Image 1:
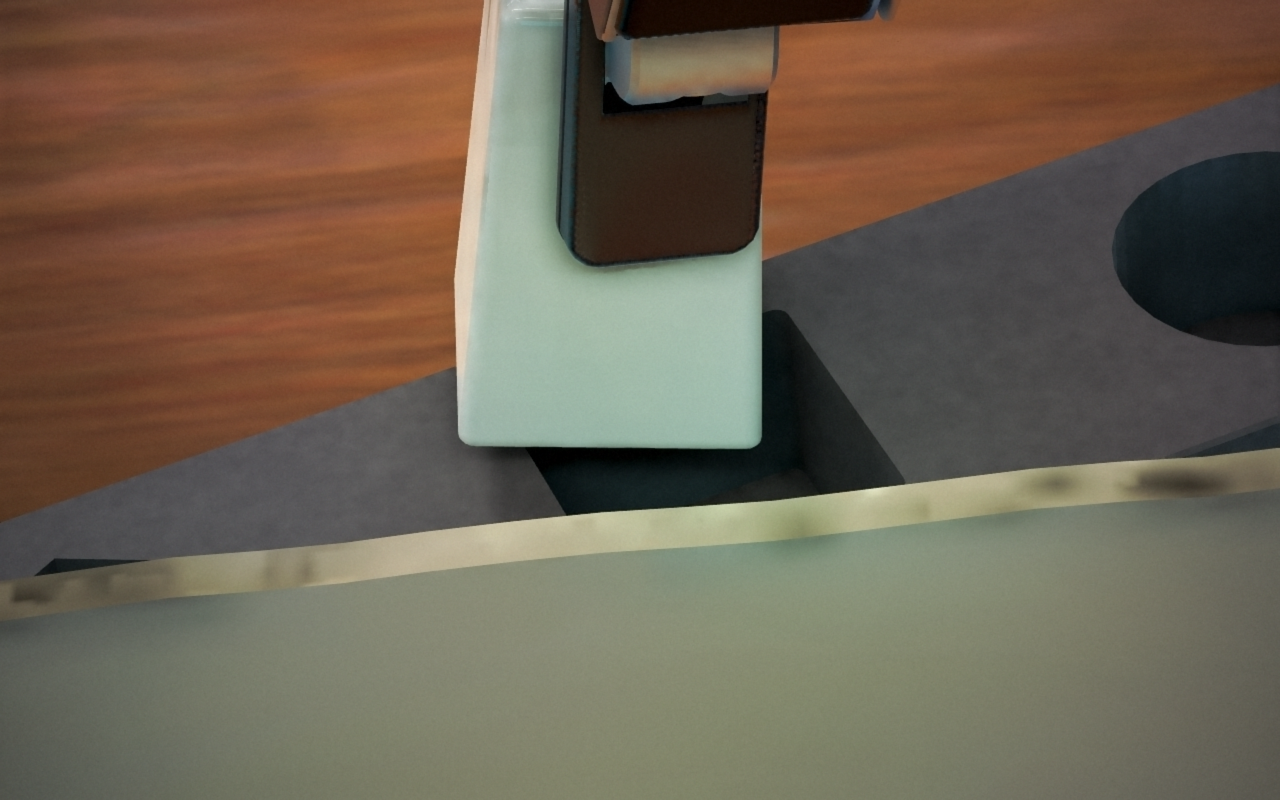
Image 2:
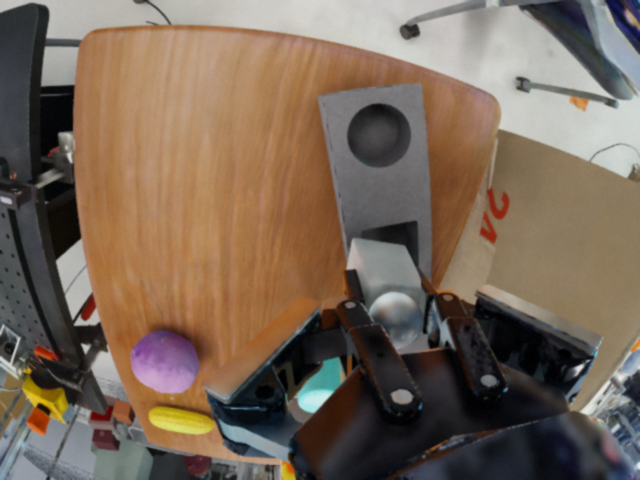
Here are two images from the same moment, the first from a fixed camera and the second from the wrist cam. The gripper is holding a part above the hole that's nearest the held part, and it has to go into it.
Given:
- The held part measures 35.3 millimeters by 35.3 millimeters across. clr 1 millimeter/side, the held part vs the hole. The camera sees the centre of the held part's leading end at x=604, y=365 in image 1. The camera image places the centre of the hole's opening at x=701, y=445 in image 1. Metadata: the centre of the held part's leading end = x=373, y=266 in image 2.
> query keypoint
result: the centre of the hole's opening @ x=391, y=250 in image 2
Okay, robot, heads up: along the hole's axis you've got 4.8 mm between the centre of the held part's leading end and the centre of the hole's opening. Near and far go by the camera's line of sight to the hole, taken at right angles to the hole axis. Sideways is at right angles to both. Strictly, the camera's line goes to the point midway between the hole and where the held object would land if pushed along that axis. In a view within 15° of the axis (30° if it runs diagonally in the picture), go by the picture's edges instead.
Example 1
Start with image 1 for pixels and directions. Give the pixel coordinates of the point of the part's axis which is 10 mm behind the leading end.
x=607, y=295

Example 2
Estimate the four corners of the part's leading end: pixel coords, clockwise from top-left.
x=453, y=280, x=741, y=284, x=762, y=454, x=458, y=450

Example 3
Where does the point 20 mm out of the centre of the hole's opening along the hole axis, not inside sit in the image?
x=684, y=316

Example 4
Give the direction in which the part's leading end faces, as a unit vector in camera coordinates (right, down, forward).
[-0.05, 0.81, 0.58]

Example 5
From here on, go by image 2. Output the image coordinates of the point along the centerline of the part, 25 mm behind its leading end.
x=380, y=283

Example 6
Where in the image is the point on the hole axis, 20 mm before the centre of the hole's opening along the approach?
x=400, y=266

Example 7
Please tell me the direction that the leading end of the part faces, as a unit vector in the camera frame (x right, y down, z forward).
[0.01, -0.29, 0.96]

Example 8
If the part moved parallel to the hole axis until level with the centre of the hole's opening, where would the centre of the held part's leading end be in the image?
x=372, y=262

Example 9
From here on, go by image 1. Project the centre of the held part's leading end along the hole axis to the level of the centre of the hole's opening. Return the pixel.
x=608, y=395

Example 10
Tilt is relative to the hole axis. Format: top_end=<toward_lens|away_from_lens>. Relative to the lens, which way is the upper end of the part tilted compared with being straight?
top_end=away_from_lens

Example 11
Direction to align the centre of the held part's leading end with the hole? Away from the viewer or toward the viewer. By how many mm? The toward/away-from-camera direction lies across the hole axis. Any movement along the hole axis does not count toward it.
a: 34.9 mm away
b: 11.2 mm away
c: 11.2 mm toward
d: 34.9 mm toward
c

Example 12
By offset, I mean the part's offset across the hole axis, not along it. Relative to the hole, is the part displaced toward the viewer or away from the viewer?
Away from the viewer

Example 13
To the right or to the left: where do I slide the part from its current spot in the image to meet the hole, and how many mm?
To the right, 10.1 mm

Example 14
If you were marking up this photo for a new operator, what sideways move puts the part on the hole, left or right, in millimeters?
Right, 10.1 mm

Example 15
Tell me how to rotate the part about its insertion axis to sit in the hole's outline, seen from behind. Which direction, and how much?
Counterclockwise, 19.2 degrees

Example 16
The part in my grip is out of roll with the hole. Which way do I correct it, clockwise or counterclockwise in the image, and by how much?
Counterclockwise, by 19.2°.

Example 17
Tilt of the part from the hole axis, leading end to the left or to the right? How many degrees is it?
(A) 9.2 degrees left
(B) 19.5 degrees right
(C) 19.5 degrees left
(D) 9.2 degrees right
A
